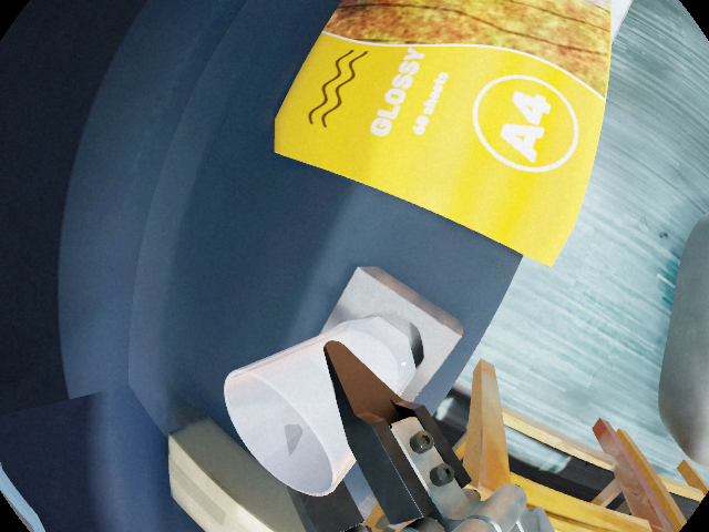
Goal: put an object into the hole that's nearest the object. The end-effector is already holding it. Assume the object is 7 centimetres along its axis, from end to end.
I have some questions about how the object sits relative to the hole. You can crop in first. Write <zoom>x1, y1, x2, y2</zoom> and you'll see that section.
<zoom>240, 220, 520, 500</zoom>
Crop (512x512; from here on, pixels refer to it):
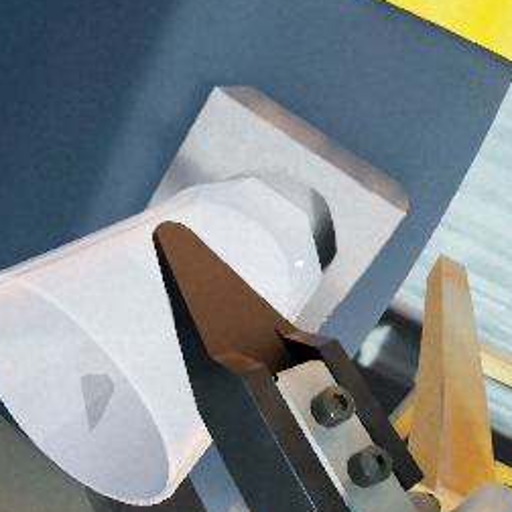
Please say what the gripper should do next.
Tilt the object's back end 9° right and 10° up in the image, pivoting on its leading end. Move the object 5 mm left and 6 mm down in the image. Then push it straight in.
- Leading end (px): (250, 246)
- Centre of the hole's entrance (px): (266, 236)
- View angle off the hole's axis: 24°
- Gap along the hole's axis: 30 mm
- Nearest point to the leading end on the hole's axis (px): (233, 265)
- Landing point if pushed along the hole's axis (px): (282, 219)
